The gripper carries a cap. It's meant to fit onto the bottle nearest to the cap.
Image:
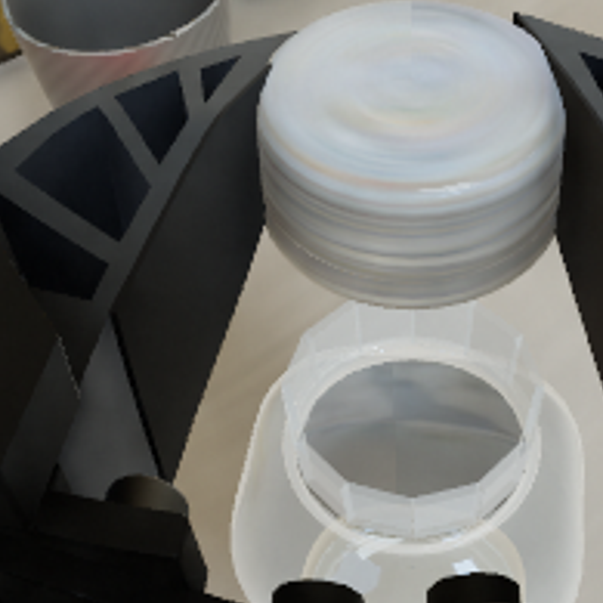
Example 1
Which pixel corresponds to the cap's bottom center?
(412, 194)
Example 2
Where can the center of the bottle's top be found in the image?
(412, 390)
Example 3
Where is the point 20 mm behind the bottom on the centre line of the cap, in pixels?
(411, 84)
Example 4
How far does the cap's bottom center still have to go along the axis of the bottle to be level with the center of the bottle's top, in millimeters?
17.1 mm
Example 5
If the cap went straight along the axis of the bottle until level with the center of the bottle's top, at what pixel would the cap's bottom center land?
(412, 261)
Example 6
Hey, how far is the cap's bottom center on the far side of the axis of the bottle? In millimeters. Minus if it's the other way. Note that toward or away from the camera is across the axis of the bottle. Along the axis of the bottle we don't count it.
22.4
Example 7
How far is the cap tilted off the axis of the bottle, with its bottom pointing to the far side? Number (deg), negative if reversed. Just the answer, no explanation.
-5
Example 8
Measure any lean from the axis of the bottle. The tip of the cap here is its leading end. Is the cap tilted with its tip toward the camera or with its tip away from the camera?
It's tilted 5° with its tip toward the camera.
